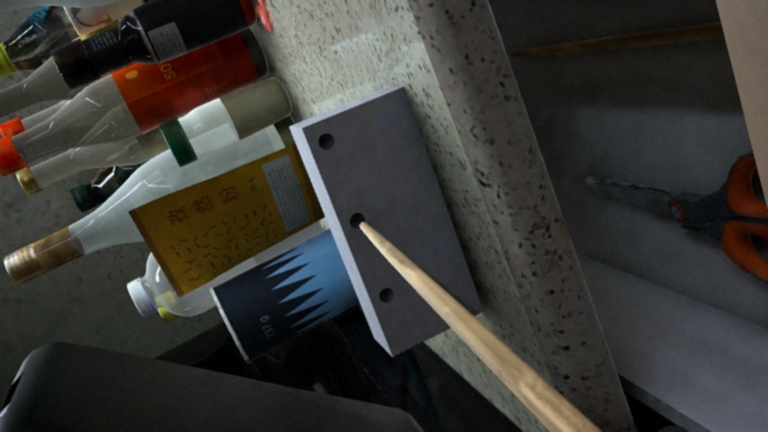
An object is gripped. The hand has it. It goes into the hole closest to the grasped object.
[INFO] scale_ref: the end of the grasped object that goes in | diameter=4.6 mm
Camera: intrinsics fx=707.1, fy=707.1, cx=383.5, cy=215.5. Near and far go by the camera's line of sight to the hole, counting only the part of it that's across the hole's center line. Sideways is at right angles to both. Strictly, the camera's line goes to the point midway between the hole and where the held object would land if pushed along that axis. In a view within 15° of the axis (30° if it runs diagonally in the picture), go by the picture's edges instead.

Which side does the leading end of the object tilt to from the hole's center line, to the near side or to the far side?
far side
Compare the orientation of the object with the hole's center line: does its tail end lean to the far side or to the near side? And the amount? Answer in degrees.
2 deg to the near side
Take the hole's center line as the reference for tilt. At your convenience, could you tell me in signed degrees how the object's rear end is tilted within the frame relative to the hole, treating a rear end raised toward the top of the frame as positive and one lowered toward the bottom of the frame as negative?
-5°
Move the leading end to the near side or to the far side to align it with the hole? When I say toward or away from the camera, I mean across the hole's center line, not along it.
far side
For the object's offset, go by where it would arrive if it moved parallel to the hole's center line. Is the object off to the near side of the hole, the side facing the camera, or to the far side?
near
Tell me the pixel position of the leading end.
[362, 224]
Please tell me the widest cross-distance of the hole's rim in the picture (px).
16
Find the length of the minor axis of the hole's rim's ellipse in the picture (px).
15
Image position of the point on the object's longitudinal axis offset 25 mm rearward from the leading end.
[374, 236]
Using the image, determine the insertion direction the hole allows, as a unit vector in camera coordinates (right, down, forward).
[-0.31, -0.14, 0.94]
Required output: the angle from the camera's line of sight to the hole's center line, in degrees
18
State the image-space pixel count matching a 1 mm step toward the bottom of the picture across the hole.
2.0
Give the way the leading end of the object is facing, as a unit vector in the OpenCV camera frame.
[-0.25, -0.20, 0.95]
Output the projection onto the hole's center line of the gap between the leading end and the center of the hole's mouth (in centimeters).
1.56
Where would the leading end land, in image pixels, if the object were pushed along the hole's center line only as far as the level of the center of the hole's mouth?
[353, 219]
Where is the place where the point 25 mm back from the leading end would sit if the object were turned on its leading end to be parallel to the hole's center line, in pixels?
[378, 233]
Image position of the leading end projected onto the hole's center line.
[366, 225]
